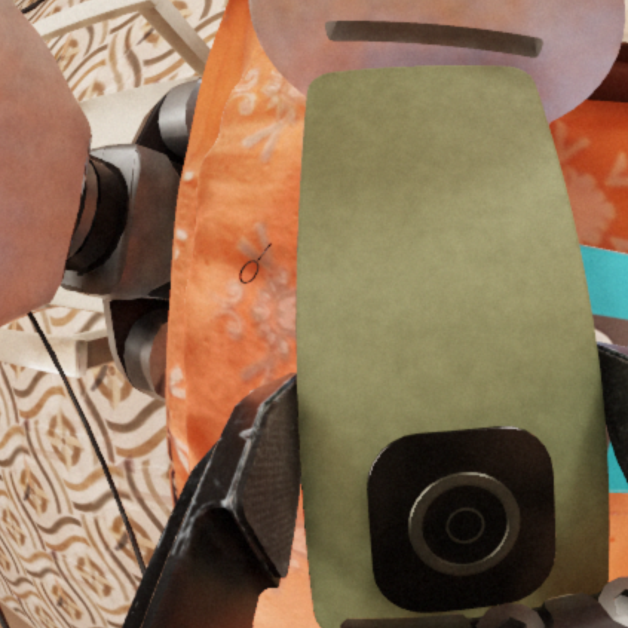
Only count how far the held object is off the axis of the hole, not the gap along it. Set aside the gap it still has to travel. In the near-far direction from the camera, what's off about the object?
It's too far from the camera.
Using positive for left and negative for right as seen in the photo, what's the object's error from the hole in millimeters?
+2.4 mm
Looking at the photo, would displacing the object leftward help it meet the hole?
No
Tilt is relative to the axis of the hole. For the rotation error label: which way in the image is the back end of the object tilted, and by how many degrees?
Right, 10°
